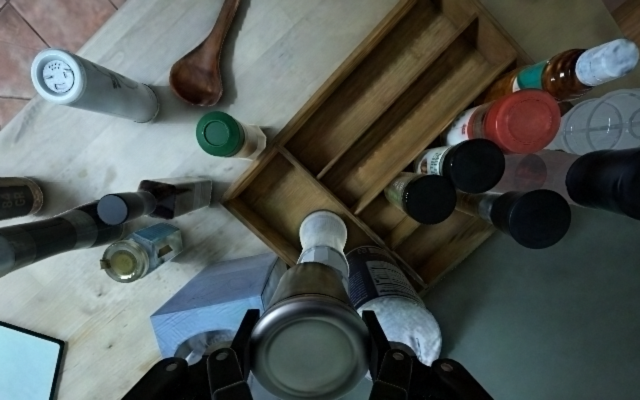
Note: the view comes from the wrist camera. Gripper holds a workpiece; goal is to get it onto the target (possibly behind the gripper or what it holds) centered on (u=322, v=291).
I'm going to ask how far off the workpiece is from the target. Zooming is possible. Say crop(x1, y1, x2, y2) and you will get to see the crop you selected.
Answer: crop(240, 250, 380, 390)
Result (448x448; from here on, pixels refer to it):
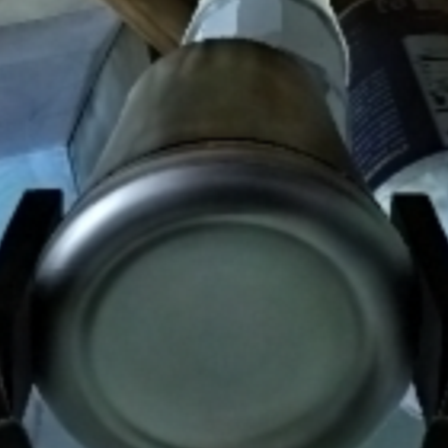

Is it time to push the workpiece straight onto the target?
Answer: Not yet. Swing the workpiece's back end 3° to the left and 4° toward the viewer, pivoting on its leading end. Shift the workpiece 8.3 mm to the right and 1.8 mm away from the viewer. Then guide it straight on.
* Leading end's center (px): [226, 132]
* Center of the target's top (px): [262, 131]
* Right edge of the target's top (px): [353, 137]
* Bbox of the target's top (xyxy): [172, 46, 352, 215]
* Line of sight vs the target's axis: 27°
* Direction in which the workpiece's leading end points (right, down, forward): [-0.03, -0.22, 0.98]
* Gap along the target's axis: 4.6 mm
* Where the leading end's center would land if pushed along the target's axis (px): [227, 122]
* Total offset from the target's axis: 8.5 mm
